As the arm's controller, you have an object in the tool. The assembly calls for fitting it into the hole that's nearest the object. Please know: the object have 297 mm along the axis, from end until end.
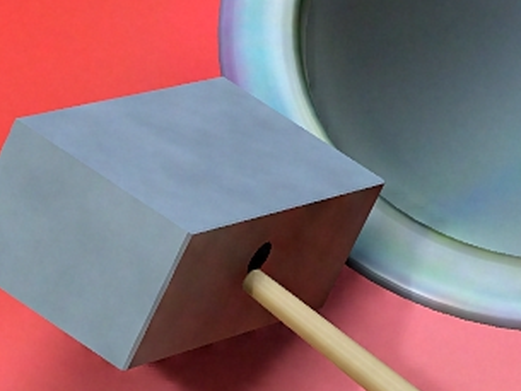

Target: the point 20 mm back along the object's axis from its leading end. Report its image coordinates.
(341, 350)
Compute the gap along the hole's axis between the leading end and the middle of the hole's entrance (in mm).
2.2 mm
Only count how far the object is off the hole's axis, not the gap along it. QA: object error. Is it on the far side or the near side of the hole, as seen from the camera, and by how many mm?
Near side, 5.6 mm
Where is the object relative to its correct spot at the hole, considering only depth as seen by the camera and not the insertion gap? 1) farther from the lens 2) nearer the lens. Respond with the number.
2
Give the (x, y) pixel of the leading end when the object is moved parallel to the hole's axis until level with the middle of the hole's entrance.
(237, 270)
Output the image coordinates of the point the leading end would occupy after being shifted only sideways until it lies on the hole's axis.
(270, 265)
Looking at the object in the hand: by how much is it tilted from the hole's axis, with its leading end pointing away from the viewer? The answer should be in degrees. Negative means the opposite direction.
-4
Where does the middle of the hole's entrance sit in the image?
(259, 258)
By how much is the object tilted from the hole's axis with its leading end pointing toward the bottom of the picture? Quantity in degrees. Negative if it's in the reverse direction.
-5
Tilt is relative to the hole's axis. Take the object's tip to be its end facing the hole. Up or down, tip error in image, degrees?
Up 5°
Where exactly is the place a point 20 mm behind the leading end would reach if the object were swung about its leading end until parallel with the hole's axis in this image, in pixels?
(345, 341)
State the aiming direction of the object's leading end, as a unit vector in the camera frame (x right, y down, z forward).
[-0.76, -0.60, 0.27]
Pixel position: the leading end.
(248, 277)
